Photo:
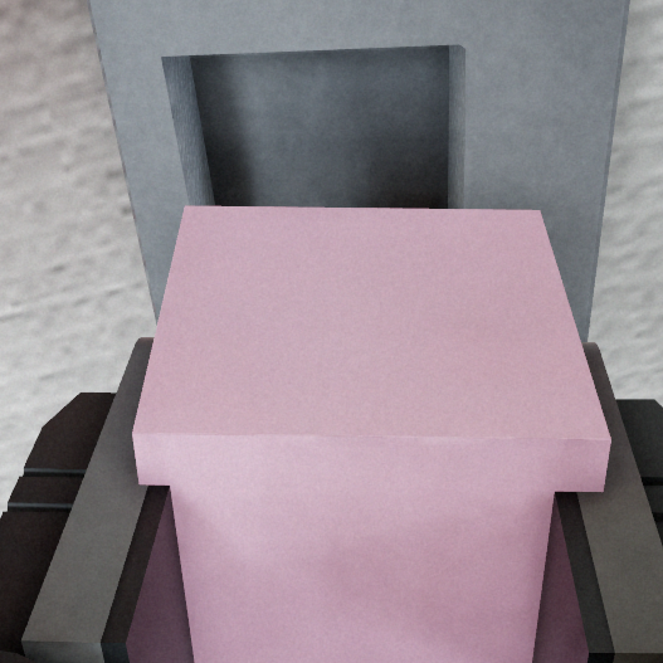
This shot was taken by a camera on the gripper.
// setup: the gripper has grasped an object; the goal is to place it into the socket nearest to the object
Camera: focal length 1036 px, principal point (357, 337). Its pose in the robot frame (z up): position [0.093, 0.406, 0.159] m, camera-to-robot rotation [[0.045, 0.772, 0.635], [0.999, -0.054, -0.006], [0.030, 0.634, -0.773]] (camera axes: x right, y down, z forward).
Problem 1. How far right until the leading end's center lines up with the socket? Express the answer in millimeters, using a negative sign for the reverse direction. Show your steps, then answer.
Leading end at (366, 354), socket at (324, 182)
Gap along the axis ≈ 34.9 mm
Pushed straight in, it lands at (356, 185)
Its miss has a component of 32.5 px right
Scale that way ≈ 7.53 px/mm
Offset = 32.5 / 7.53 = 4.3 mm
Final answer: -4.3
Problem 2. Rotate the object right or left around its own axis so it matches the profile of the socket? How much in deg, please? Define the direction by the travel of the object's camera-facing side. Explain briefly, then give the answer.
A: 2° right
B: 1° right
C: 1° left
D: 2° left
Across its leading end, its midline runs from (203, 354) to (530, 354)
Matched to the socket, that would run from (203, 358) to (531, 350)
So it's rolled about 2° right
Final answer: D
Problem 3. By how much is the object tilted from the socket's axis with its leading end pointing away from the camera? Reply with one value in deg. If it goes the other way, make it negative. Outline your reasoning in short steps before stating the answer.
Leading end at (366, 354)
30 mm back along its center line: (359, 561)
If it were straight, that would be at (379, 584)
The difference has a component of 21.6 px toward the camera
At about 7.5 px/mm, that's 21.6 / 7.5 = 2.9 mm
Its tail end leans asin(2.9 / 30) = 6° that way, so its leading end points away from the camera
Final answer: 6
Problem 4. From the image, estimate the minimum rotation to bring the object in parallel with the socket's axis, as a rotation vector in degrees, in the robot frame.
[-3, 6, 0]
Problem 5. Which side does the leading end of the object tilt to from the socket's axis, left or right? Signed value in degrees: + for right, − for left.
3
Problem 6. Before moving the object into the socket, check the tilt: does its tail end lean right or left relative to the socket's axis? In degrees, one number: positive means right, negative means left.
-3
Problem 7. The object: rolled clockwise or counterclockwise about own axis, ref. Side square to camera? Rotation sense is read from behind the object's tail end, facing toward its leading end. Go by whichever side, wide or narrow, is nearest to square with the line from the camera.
counterclockwise
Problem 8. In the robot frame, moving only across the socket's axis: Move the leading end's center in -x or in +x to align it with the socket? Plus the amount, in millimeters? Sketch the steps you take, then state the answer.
Move right ≈ -4.3 mm, along [0.03, 1.00, 0.00]
Move away from the camera ≈ -0.5 mm, along [1.00, -0.03, 0.00]
x: -4.3 × 0.03 + -0.5 × 1.0 = -0.6 mm
Final answer: 0.6 mm -x
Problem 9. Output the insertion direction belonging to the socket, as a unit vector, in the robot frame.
[0.00, 0.00, -1.00]
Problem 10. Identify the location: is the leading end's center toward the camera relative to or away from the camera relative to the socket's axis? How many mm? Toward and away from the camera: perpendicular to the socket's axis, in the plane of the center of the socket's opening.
0.5 mm away
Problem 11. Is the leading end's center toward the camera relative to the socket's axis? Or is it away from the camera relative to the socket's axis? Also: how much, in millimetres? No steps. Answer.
0.5 mm away
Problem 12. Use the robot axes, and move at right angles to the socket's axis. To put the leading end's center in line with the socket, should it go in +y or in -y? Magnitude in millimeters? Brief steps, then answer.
Move right ≈ -4.3 mm, along [0.03, 1.00, 0.00]
Move away from the camera ≈ -0.5 mm, along [1.00, -0.03, 0.00]
y: -4.3 × 1.0 + -0.5 × -0.03 = -4.3 mm
Final answer: 4.3 mm -y
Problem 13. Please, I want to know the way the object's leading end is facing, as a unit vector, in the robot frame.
[0.10, 0.05, -0.99]
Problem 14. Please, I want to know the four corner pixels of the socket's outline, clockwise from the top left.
(161, 56), (467, 39), (461, 288), (204, 302)
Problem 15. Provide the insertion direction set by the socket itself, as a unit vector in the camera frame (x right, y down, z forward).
[-0.03, -0.63, 0.77]
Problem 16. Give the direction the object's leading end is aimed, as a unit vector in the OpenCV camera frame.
[0.02, -0.56, 0.83]
